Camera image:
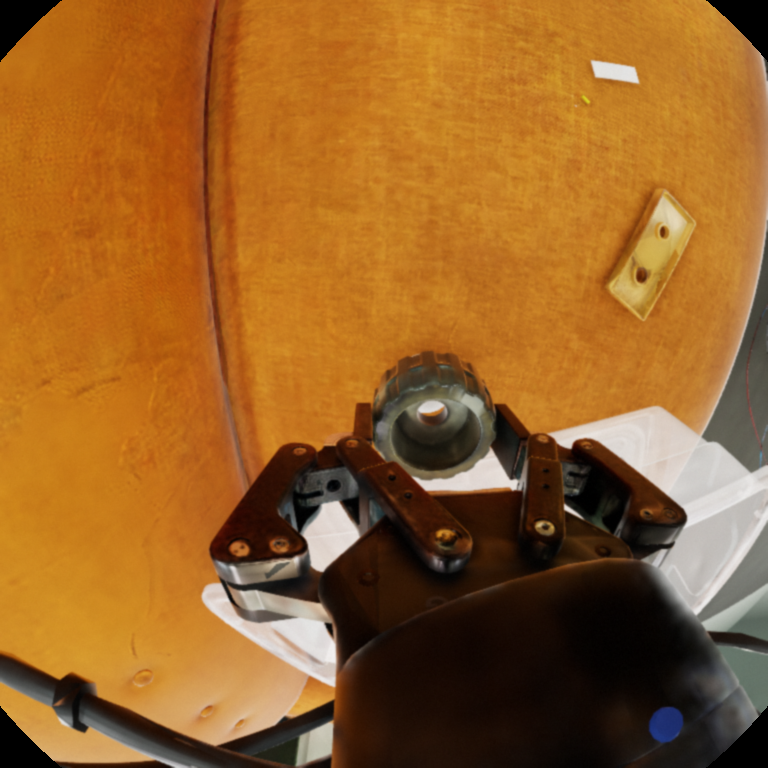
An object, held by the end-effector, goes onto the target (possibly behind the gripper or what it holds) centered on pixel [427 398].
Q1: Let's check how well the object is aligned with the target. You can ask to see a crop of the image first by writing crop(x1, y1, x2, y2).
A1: crop(340, 300, 540, 500)
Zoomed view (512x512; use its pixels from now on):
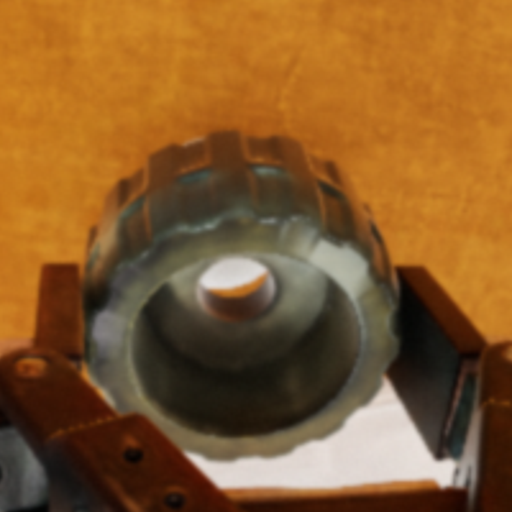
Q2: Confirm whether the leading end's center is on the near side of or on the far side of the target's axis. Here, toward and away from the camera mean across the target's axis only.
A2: near side
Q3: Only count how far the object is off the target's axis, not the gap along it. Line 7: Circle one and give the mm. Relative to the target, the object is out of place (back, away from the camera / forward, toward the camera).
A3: Forward, toward the camera, 6 mm
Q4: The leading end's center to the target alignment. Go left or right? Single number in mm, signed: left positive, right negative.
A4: 2
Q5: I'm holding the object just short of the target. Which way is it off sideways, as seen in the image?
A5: Right.
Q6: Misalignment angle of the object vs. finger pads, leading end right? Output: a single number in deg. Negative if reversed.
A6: 4.0
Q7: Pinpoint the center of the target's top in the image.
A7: (223,251)
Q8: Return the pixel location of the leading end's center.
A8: (232,264)
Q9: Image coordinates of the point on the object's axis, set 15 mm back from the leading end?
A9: (238,305)
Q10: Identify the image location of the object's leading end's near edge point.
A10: (211,129)
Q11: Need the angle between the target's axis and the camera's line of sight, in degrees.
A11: 31.6
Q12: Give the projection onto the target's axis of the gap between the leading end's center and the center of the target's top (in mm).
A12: 15
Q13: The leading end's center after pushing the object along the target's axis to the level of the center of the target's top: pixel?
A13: (227,229)
